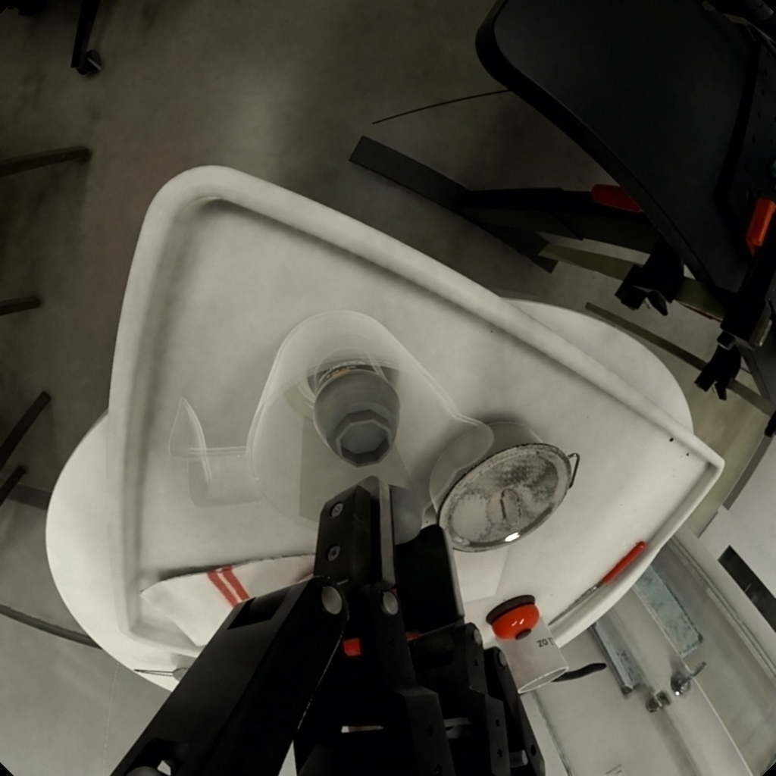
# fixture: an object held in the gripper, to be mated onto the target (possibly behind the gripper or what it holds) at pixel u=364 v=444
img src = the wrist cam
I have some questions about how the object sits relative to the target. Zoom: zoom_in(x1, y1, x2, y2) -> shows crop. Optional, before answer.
zoom_in(280, 360, 480, 560)
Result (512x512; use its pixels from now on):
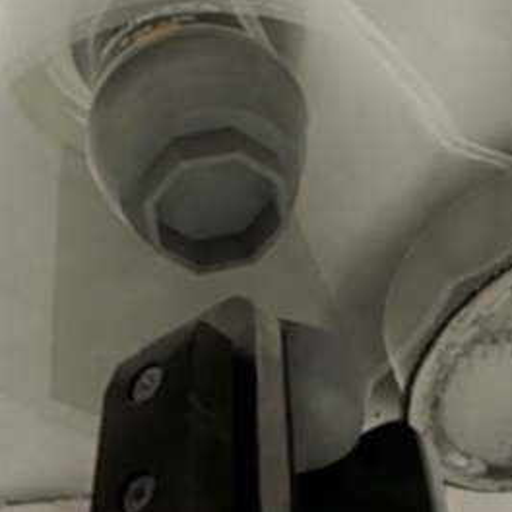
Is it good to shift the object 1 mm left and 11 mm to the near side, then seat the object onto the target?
Not yet. Swing the object's back end 19° right and 11° to the near side, pivoting on its leading end. Then make that move, and slide it straight on.
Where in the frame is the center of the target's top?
(218, 215)
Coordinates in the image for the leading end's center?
(268, 374)
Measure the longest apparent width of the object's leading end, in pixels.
209 px
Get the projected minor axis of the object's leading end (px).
105 px
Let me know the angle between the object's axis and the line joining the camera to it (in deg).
60°
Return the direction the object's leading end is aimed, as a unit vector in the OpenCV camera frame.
[0.11, -0.66, 0.75]
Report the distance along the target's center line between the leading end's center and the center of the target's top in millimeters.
25 mm
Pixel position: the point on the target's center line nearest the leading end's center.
(245, 322)
